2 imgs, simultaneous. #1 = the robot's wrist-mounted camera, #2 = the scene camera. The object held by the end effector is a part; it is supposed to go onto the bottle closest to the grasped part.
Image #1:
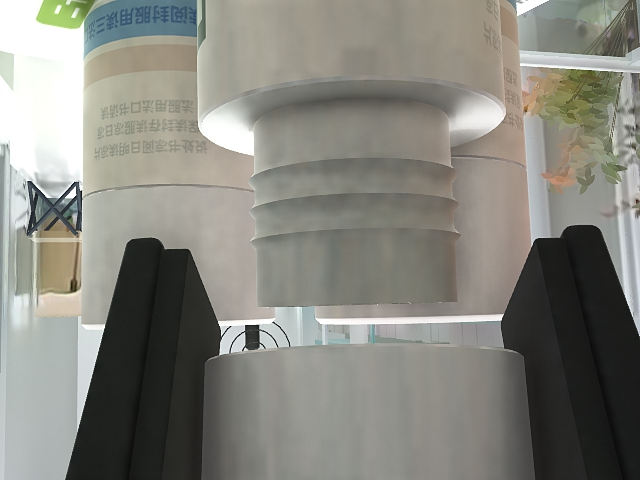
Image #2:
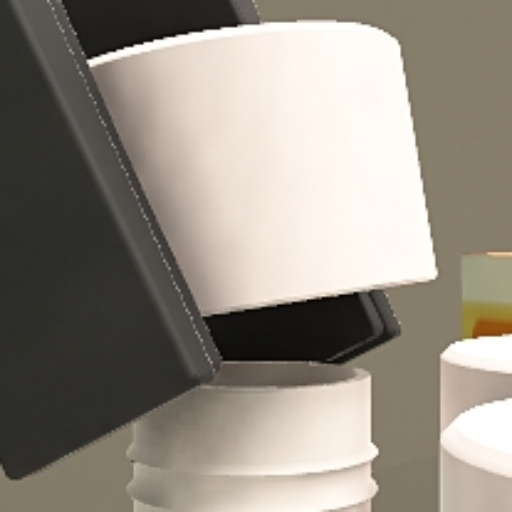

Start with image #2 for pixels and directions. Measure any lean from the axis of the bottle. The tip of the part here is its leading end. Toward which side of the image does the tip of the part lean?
Right
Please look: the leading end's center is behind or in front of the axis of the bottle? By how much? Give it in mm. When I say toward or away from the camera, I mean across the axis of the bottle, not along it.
behind, 0.3 mm
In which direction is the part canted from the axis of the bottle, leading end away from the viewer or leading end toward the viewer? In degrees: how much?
toward, 4°
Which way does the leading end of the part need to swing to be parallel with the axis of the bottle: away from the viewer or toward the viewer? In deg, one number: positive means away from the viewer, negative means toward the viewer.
4
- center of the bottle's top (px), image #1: (356, 304)
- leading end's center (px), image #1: (362, 360)
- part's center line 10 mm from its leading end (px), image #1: (364, 441)
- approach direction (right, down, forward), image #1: [-0.03, -0.99, 0.10]
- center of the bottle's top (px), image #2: (251, 373)
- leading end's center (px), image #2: (254, 307)
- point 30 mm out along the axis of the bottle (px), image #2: (249, 99)
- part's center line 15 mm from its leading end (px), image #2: (233, 173)
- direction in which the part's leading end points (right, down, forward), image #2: [0.16, 0.99, -0.04]
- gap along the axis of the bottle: 7.2 mm
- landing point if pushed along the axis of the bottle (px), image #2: (254, 373)
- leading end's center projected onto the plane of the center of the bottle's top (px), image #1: (360, 304)
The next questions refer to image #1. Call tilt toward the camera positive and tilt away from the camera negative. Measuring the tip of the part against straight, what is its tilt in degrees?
-9°
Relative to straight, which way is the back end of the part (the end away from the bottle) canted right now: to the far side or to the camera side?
Camera side
